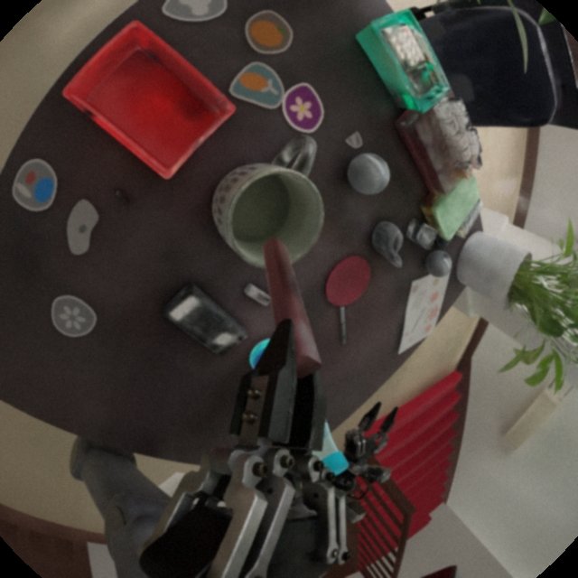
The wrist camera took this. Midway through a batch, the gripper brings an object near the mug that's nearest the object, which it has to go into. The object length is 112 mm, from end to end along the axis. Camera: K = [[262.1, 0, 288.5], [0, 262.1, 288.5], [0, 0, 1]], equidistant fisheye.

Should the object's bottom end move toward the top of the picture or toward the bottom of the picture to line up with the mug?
Up
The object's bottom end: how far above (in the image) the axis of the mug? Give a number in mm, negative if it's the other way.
-11.8
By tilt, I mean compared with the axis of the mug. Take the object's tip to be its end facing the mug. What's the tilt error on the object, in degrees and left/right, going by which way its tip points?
14.4° right
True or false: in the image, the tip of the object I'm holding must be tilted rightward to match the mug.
False
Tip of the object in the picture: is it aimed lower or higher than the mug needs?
higher
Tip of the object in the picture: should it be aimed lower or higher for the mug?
lower
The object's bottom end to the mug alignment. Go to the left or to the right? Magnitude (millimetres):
17.4 mm right
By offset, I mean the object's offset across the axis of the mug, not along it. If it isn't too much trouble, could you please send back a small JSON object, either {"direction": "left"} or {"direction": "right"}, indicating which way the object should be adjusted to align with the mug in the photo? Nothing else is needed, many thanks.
{"direction": "right"}
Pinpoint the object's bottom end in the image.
x=274, y=247
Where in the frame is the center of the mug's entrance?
x=278, y=220
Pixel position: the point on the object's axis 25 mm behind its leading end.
x=278, y=264
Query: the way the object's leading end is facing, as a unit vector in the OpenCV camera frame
[-0.16, -0.61, 0.77]
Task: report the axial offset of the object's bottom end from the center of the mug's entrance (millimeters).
33.9
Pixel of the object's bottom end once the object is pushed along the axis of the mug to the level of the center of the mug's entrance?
x=261, y=235
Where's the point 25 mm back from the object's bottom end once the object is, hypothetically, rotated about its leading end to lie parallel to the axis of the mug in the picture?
x=287, y=259
